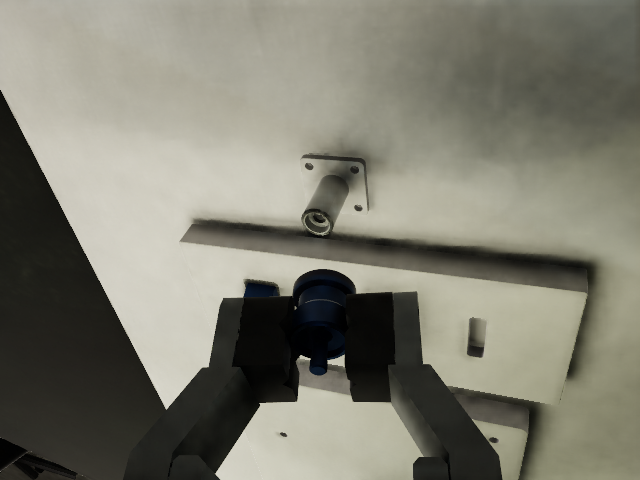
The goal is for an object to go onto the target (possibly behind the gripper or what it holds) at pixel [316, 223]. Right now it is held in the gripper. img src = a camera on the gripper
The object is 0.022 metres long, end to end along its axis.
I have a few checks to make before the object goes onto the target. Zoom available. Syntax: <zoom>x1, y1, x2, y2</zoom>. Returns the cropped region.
<zoom>180, 130, 440, 390</zoom>
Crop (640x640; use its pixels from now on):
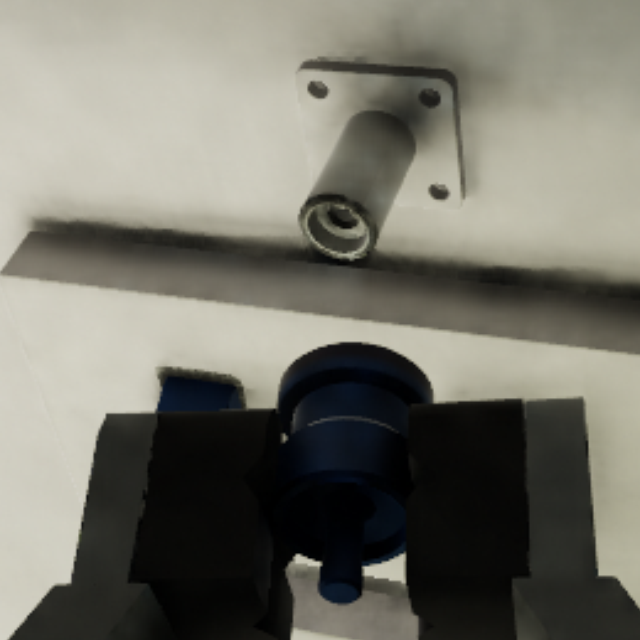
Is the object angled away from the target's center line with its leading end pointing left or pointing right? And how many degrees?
Left, 13 degrees
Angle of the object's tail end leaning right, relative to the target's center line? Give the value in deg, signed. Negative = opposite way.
13
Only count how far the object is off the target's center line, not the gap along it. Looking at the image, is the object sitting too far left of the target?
No
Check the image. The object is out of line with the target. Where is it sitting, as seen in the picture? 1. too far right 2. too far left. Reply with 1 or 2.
1
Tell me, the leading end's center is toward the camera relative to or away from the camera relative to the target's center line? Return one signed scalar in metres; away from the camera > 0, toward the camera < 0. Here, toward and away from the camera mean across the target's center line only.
0.0001
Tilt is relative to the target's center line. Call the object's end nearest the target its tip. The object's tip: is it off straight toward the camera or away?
Away, by 4°.
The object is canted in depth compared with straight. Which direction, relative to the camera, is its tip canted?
Away from the camera
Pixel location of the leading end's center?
(356, 393)
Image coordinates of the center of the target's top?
(336, 229)
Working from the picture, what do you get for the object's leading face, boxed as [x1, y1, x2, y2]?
[279, 338, 434, 444]
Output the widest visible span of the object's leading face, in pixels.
155 px
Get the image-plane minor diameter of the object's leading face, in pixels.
105 px
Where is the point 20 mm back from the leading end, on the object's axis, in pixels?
(341, 574)
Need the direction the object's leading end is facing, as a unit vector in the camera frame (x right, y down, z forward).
[0.07, -0.67, 0.74]
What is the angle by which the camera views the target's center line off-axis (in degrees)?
44 degrees
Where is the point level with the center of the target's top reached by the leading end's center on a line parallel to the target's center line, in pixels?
(410, 263)
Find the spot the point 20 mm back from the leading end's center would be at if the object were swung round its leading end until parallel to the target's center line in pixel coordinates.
(284, 566)
